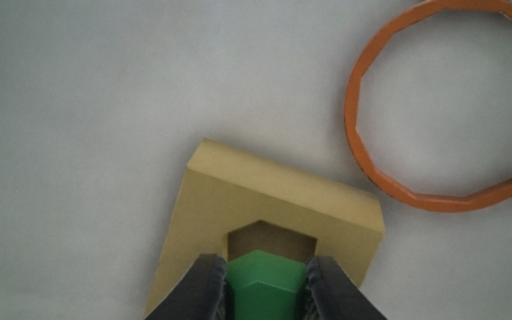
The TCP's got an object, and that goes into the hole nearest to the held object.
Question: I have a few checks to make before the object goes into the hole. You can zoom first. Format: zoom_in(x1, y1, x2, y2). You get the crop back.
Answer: zoom_in(180, 140, 360, 320)
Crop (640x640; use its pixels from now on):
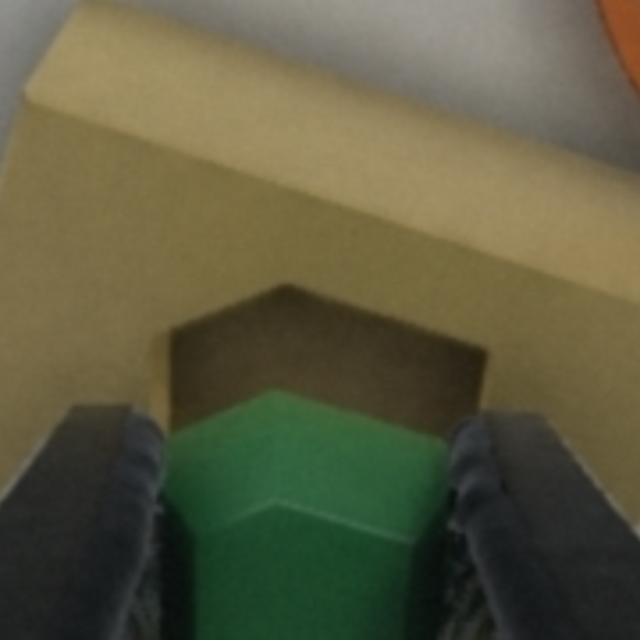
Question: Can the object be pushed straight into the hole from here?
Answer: Not yet. Tilt the object's tail end 4° to the left and 10° further from the camera, pivoting on its leading end. Then push it straight in.
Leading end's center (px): (297, 501)
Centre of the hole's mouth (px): (309, 433)
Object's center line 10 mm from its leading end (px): (297, 568)
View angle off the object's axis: 22°
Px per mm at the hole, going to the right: 15.4
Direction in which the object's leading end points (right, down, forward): [0.01, -0.18, 0.98]
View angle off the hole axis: 30°
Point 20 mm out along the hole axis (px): (276, 609)
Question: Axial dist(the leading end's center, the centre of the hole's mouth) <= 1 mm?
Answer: No
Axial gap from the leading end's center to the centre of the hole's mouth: 7.9 mm
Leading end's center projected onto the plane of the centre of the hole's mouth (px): (309, 436)
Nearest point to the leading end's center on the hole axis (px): (297, 497)
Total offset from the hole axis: 0.3 mm
